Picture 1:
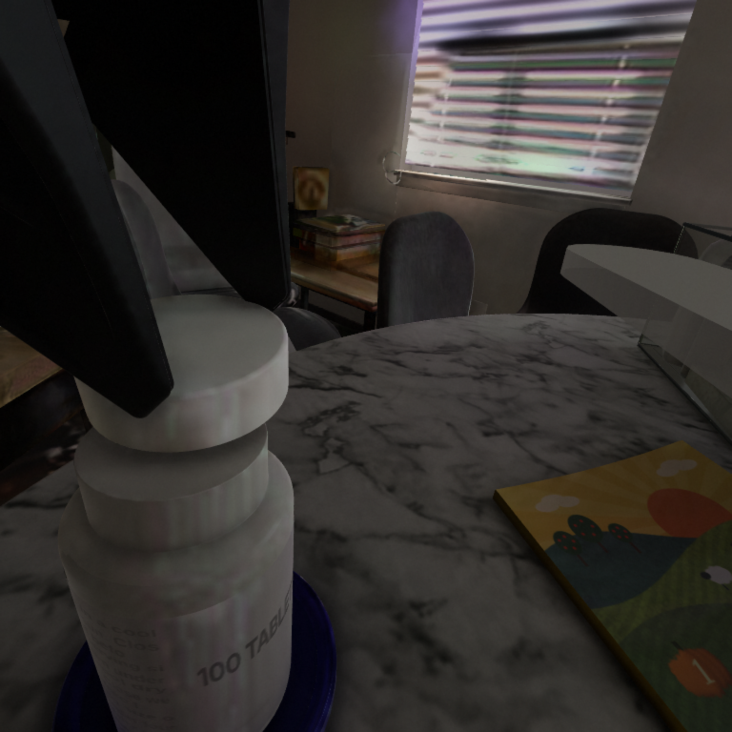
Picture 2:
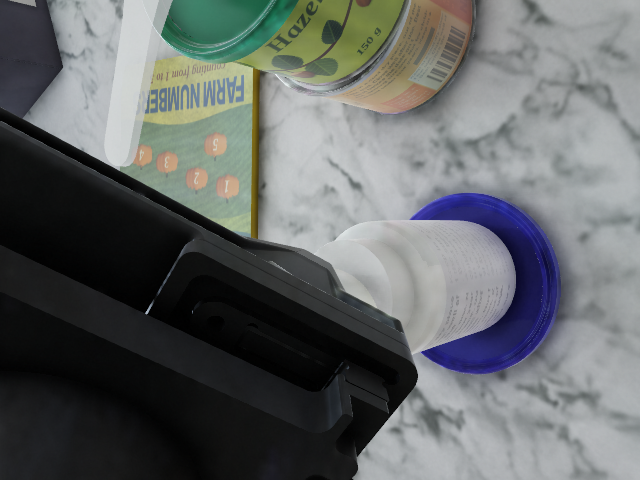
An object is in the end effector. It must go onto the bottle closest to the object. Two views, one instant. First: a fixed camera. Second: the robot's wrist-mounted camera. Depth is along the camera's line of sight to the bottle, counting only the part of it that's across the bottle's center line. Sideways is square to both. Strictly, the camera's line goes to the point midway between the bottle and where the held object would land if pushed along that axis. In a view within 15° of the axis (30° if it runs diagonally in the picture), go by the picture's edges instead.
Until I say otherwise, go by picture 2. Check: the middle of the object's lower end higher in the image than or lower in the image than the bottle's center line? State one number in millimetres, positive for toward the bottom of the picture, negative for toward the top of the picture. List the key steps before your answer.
Leading end at (326, 333), bottle at (344, 296)
Gap along the axis ≈ 5.4 mm
Pushed straight on, it lands at (335, 331)
Its miss has a component of 32.3 px toward the bottom of the picture
Scale that way ≈ 2.82 px/mm
Offset = 32.3 / 2.82 = 11.5 mm
Answer: +11.5

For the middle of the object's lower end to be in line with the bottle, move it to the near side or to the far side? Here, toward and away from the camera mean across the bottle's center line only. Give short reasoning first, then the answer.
Picture 2: leading end at (326, 333), bottle at (344, 296)
Picture 1: leading end at (193, 386), bottle at (176, 437)
Let g be the gap along the axis, d the offset away from picture 2's camera, and s the offset downward in picture 2
s ≈ 11.5 mm
In picture 2 it looks 8.6 mm out along the axis: 0.6 g + 0.8 d - 0.04 s = 8.6
In picture 1 it looks 11.6 mm out along the axis: 0.82 g + 0.09 d + 0.57 s = 11.6
Solving: g = 5.3 mm, d = 7.3 mm
Answer: near side

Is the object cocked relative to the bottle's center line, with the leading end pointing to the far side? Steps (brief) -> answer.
If it were straight, the object would be seen about 40° from end-on
It's seen about 35° from end-on
Its tail end leans 40 - 35 = 5° to the near side, so its leading end points to the far side
Answer: yes

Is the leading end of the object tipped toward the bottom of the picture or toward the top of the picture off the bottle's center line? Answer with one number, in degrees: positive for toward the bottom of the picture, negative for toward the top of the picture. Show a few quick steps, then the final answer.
Leading end at (326, 333)
10 mm back along its center line: (309, 334)
If it were straight, that would be at (307, 337)
The difference has a component of 2.9 px toward the top of the picture
At about 2.98 px/mm, that's 2.9 / 2.98 = 1.0 mm
Its tail end leans asin(1.0 / 10) = 6° that way, so its leading end points toward the bottom of the picture
Answer: +6
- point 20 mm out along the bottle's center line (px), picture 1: (166, 358)
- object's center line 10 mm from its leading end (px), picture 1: (187, 353)
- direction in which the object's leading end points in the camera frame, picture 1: [-0.07, 0.82, 0.56]
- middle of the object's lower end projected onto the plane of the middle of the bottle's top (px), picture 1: (195, 405)

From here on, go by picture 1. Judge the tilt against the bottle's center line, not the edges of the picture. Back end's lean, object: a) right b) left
b

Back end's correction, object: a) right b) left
a

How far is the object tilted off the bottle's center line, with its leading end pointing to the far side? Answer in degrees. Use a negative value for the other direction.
+6
